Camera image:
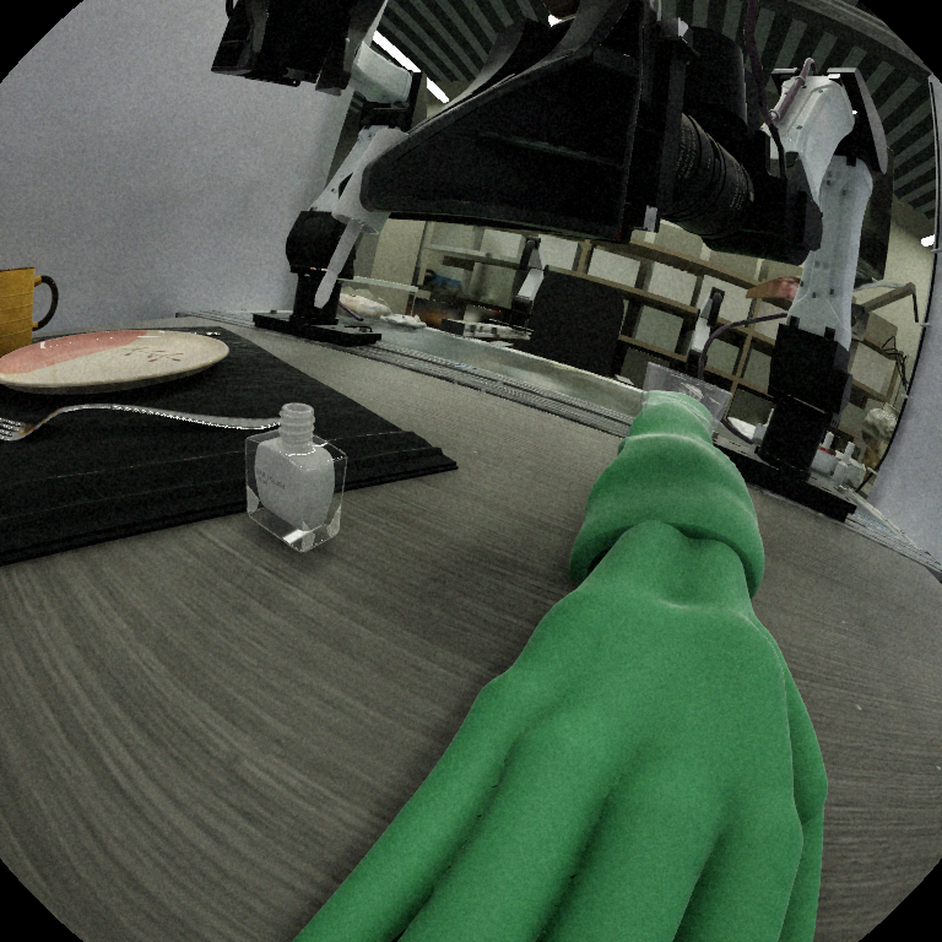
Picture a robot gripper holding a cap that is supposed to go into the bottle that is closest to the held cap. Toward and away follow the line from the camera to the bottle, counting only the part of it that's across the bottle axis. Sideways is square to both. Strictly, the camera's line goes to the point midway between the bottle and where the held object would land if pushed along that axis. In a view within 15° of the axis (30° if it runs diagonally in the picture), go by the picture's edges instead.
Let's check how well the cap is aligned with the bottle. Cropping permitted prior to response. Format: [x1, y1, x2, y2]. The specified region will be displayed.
[180, 160, 450, 430]
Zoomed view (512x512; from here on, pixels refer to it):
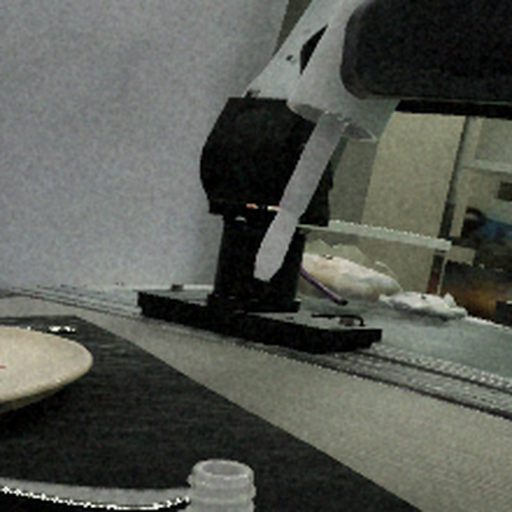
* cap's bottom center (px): (260, 279)
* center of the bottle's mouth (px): (223, 468)
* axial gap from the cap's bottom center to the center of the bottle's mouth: 32.1 mm
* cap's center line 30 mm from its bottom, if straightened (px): (297, 93)
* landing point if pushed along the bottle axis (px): (235, 471)
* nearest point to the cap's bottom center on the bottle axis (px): (247, 276)

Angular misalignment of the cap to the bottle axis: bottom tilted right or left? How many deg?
left, 13.6 degrees

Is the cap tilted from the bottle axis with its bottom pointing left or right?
left

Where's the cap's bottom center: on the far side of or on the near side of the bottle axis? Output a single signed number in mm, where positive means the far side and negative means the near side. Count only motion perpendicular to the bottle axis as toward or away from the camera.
-1.5

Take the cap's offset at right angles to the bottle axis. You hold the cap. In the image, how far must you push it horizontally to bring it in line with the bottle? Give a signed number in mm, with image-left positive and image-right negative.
+2.2 mm

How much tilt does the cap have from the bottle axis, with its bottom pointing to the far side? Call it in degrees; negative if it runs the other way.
-1.4

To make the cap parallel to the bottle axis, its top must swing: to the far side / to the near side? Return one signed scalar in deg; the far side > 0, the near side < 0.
-1.4
